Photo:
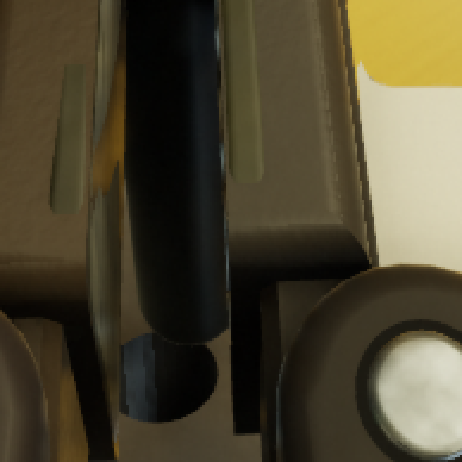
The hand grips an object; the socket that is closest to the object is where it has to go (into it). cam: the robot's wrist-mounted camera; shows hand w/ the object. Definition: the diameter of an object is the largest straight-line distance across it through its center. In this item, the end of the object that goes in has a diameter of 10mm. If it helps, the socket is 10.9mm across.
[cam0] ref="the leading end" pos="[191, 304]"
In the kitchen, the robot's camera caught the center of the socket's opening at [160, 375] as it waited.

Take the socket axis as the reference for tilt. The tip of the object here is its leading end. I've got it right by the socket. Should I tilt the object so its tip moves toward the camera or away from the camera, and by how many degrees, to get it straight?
Tip toward the camera, 20°
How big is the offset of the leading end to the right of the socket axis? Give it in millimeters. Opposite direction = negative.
+3
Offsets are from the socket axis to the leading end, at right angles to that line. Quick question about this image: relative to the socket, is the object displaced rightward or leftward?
It's displaced rightward.
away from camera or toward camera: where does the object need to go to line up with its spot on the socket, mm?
toward camera, 2 mm
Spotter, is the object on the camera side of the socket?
No
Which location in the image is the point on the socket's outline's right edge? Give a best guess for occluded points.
[218, 369]
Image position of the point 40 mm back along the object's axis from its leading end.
[175, 42]
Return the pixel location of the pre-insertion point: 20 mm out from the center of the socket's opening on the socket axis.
[149, 198]
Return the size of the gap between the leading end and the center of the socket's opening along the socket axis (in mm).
6 mm
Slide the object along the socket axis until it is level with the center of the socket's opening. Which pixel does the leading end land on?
[194, 358]
